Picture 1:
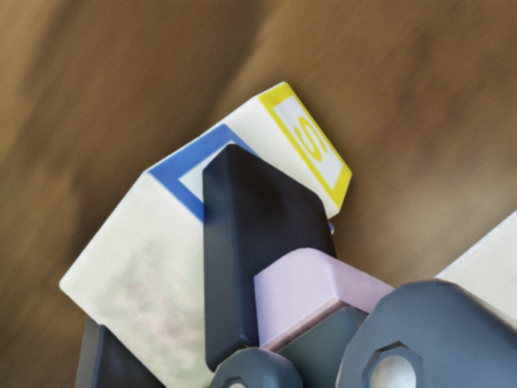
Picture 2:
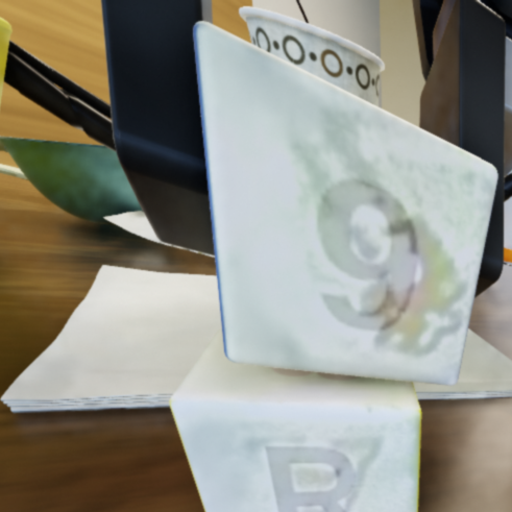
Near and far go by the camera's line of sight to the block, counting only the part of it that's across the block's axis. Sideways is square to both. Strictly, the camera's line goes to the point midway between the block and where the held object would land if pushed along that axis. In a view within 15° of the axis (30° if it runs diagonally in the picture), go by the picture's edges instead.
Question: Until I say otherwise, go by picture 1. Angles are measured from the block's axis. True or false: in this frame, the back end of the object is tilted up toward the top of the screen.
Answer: False
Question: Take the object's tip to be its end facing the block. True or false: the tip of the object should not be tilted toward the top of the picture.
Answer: True
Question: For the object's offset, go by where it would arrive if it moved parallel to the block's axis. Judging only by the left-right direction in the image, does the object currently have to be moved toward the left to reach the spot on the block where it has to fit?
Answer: No
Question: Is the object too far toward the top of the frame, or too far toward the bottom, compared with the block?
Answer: Too far toward the bottom
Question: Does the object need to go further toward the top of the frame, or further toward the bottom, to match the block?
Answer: Further toward the top
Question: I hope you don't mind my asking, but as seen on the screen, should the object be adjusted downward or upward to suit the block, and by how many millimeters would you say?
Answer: Upward, 5.5 mm
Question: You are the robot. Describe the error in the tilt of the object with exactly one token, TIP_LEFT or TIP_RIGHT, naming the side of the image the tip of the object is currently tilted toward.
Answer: TIP_RIGHT
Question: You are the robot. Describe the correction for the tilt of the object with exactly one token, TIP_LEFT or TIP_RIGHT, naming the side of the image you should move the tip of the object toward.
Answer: TIP_LEFT
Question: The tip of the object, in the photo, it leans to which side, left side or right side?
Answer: right
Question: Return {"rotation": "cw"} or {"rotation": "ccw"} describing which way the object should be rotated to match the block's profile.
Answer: {"rotation": "cw"}
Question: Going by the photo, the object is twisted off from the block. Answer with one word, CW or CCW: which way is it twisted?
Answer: CCW
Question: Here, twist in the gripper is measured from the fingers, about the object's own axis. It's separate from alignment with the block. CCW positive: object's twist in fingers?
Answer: +4°
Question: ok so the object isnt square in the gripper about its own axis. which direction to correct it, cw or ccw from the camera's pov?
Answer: cw
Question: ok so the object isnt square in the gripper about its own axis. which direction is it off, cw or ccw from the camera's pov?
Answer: ccw
